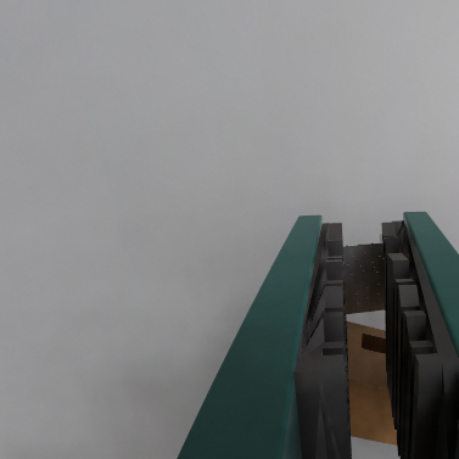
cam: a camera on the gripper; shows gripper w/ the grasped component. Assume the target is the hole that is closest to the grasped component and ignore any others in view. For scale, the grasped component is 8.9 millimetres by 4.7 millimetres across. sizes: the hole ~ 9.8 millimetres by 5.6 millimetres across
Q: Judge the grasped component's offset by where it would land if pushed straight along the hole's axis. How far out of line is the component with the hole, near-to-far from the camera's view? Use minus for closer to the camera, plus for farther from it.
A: -1.8 mm

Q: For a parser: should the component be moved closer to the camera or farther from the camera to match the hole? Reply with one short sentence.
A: It should be moved farther from the camera.

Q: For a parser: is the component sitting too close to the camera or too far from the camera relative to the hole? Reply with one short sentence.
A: It is too close to the camera.

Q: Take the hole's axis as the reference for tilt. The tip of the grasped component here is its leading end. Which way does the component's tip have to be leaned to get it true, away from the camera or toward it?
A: Toward

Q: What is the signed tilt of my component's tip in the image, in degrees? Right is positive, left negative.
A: 16°

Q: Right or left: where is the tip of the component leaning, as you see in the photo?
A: right

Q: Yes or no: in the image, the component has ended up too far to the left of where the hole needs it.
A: Yes

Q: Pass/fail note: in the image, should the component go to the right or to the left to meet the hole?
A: To the right

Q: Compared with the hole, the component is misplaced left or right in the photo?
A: Left

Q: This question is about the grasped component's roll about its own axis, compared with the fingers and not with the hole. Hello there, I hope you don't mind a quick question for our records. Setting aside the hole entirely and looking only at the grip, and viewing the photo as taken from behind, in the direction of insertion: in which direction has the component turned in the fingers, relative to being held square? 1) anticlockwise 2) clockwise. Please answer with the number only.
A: 1

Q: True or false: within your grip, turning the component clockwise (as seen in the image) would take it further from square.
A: False

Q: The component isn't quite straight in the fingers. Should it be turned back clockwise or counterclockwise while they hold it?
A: It should be turned back clockwise, 9 degrees.

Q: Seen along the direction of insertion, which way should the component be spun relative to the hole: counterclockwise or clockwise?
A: It should be spun clockwise.

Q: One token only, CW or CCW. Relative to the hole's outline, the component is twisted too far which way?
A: CCW
